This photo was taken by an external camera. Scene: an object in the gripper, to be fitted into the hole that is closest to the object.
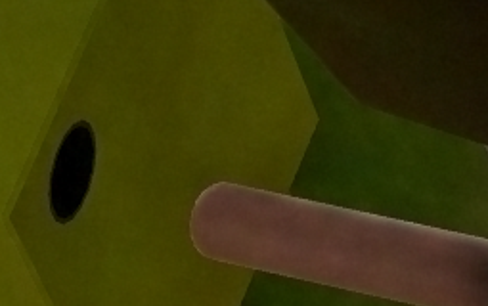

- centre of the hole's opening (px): (72, 172)
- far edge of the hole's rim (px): (90, 176)
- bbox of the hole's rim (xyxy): [51, 125, 93, 218]
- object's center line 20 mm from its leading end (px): (440, 269)
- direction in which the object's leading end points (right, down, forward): [-0.91, -0.20, 0.37]
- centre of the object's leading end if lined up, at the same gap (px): (209, 203)
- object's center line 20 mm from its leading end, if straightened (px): (441, 272)
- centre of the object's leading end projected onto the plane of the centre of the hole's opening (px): (61, 184)

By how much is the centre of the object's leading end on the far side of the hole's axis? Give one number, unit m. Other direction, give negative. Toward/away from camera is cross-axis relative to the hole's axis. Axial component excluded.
-0.0016

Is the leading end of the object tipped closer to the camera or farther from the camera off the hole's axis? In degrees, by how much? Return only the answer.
farther, 1°
